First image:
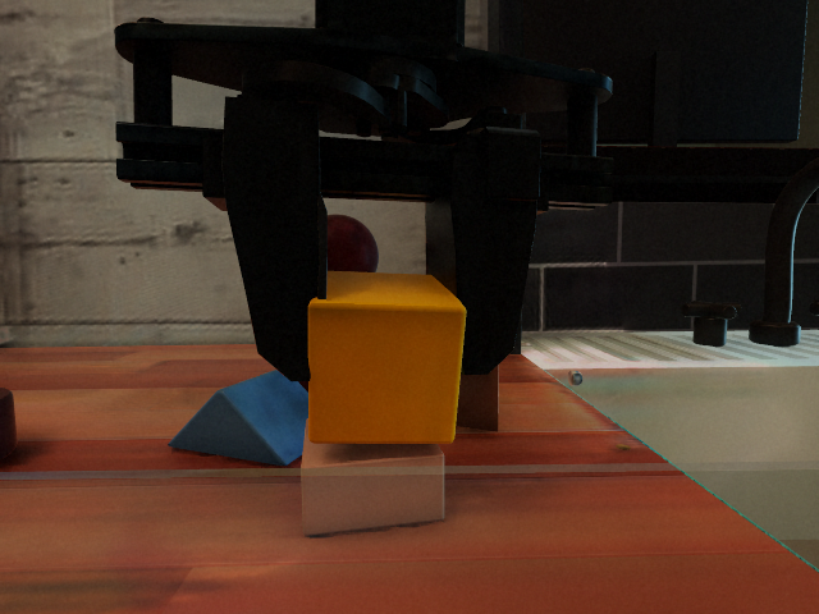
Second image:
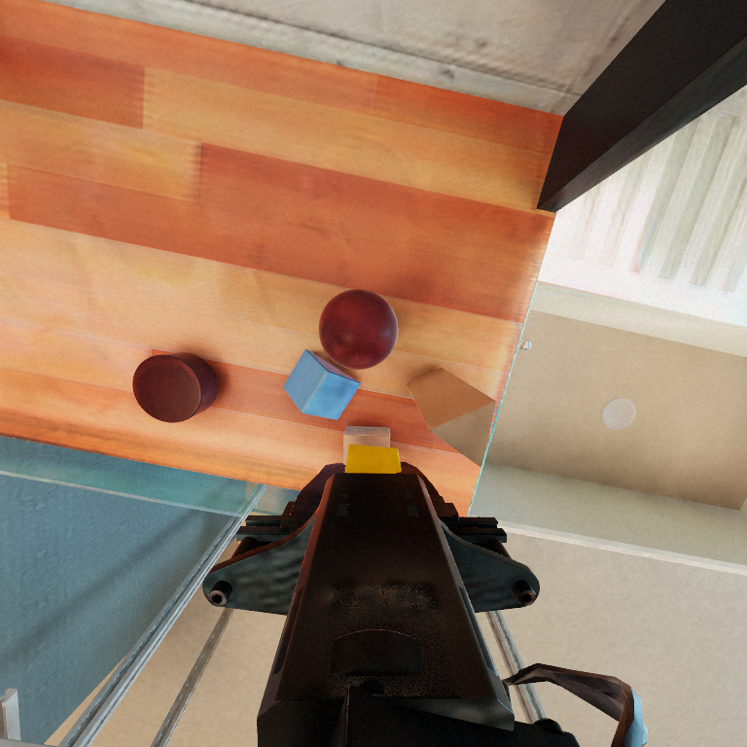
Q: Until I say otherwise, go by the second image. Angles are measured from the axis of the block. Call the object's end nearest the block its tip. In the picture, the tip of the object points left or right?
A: left

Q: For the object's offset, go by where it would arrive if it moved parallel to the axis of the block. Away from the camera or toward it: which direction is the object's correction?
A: Toward the camera.

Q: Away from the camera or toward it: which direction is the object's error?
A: Away from the camera.

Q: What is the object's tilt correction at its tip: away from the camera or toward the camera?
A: The tip needs 11° away from the camera.

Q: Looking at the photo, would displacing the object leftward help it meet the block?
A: Yes

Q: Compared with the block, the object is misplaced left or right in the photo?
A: Right

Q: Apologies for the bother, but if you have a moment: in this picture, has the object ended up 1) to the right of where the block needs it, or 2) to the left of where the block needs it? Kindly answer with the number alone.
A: 1

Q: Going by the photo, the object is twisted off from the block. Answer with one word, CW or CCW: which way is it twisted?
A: CW

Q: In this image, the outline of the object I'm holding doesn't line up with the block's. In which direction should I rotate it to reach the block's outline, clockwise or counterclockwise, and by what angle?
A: Counterclockwise, 5°.

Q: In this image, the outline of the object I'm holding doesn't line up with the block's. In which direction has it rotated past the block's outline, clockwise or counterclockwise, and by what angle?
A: Clockwise, 5°.
